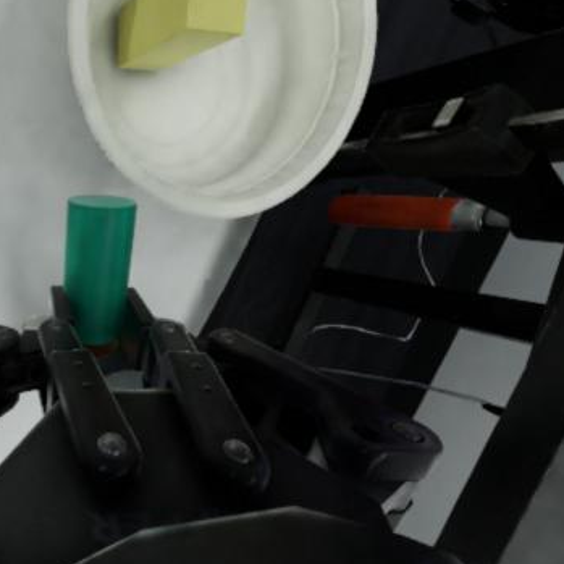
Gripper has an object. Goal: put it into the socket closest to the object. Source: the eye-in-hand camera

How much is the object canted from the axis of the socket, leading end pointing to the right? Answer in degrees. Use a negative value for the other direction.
-1.3
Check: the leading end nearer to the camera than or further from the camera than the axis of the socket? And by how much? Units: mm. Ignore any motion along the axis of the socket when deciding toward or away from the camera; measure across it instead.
0 mm
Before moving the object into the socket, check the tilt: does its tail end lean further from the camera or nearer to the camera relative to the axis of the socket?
Further
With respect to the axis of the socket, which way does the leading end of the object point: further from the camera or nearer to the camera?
Nearer
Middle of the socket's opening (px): [86, 337]
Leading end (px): [91, 329]
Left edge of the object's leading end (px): [61, 326]
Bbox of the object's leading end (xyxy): [61, 314, 122, 345]
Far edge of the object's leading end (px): [92, 314]
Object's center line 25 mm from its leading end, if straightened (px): [94, 281]
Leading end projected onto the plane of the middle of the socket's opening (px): [91, 337]
